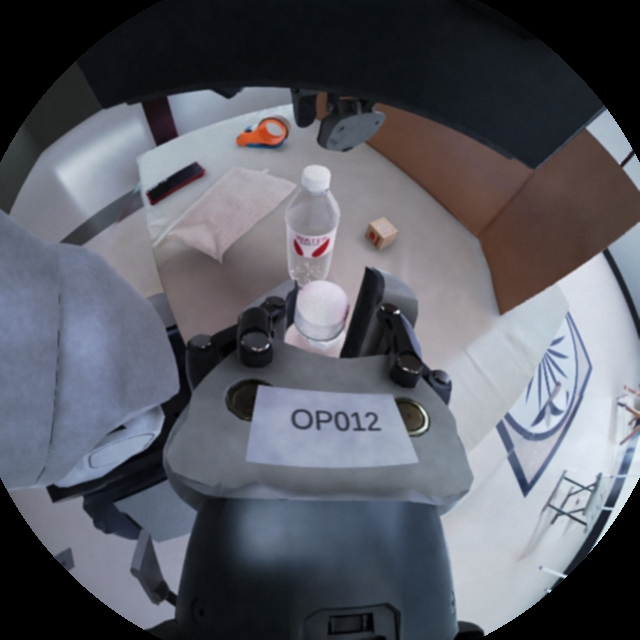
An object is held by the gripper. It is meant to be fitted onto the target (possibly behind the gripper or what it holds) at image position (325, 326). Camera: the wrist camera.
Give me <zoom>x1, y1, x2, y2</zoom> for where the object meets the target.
<zoom>260, 280, 360, 380</zoom>
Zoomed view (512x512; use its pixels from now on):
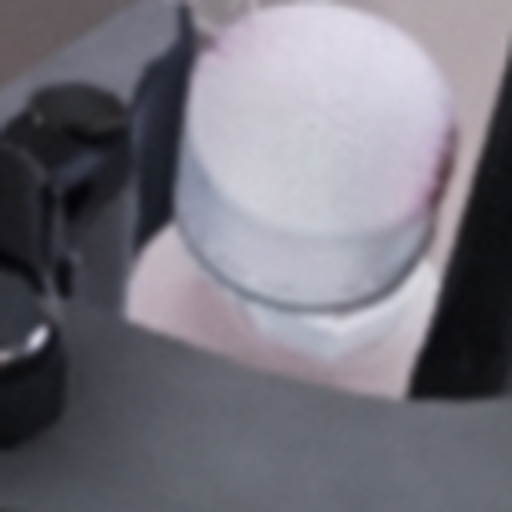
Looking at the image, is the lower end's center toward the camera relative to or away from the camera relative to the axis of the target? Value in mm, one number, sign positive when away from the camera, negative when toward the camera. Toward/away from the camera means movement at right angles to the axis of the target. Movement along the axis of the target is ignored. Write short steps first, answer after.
Lower end at (304, 194), target at (335, 235)
Gap along the axis ≈ 18.7 mm
Pushed straight on, it lands at (291, 240)
Its miss has a component of 18.4 px toward the camera
Scale that way ≈ 6.85 px/mm
Offset = 18.4 / 6.85 = 2.7 mm
=> -2.7
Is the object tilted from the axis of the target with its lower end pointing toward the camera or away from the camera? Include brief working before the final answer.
If it were straight, the object would be seen about 21° from end-on
It's seen about 29° from end-on
Its tail end leans 29 - 21 = 8° away from the camera, so its lower end points toward the camera
=> toward
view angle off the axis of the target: 20°
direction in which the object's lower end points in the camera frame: [-0.13, 0.46, 0.88]
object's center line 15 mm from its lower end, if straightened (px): (317, 148)
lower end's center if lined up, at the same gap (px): (353, 188)
